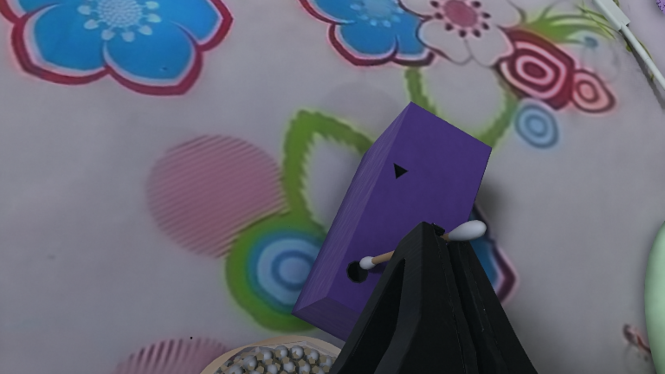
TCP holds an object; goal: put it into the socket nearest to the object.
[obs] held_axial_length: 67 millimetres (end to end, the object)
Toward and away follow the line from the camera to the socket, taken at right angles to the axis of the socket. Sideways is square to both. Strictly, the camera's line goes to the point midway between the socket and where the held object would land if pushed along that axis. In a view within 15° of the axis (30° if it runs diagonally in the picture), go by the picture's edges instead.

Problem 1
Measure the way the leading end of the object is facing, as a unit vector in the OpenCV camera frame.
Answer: [-0.32, 0.25, 0.91]
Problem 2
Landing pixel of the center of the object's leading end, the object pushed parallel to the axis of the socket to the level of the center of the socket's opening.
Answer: [360, 265]
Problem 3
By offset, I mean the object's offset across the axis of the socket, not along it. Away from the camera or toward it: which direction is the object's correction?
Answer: Toward the camera.
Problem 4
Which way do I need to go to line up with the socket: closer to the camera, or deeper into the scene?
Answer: Closer to the camera.
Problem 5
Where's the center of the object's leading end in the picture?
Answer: [363, 264]
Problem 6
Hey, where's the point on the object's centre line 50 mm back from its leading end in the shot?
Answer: [441, 240]
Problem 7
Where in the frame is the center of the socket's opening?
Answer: [357, 271]
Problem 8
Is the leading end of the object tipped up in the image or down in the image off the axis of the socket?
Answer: up
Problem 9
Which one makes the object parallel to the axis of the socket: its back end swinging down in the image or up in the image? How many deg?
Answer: up, 4.7°
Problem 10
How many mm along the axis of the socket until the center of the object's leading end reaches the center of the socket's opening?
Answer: 2.3 mm
